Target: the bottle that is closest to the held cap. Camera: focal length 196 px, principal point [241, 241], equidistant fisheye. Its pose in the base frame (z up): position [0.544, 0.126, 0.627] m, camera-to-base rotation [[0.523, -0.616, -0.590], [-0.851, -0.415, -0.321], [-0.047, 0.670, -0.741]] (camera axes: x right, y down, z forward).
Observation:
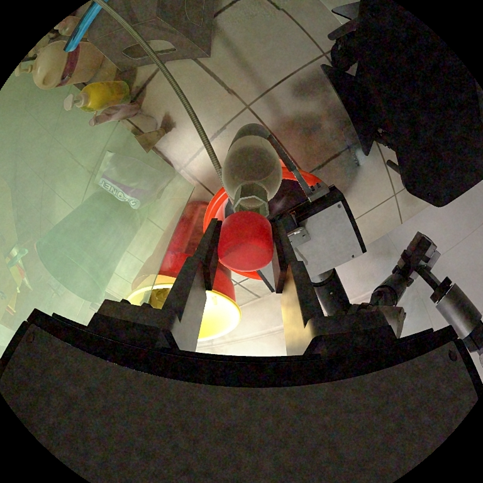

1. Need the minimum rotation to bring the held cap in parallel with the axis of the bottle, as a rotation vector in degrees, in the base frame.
[-3, 4, 0]
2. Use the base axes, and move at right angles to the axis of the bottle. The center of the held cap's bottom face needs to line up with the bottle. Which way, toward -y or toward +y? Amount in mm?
2.1 mm -y
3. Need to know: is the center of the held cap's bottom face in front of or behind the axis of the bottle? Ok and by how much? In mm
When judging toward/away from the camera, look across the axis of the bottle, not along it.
0.3 mm behind
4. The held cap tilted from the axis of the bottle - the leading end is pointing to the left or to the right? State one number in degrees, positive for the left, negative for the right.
0
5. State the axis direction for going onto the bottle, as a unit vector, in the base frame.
[0.00, 0.00, -1.00]
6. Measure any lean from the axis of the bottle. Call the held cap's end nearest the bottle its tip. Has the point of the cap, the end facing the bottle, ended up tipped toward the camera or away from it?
Toward the camera
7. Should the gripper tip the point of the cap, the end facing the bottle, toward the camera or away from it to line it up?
Away from it
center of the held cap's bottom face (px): [246, 228]
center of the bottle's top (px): [251, 211]
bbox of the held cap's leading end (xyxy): [222, 209, 270, 245]
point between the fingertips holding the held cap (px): [246, 231]
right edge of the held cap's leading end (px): [270, 229]
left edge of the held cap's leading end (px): [222, 228]
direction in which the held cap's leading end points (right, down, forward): [0.05, -0.73, 0.68]
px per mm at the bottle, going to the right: 1.4
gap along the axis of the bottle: 19.5 mm
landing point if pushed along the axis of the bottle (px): [247, 211]
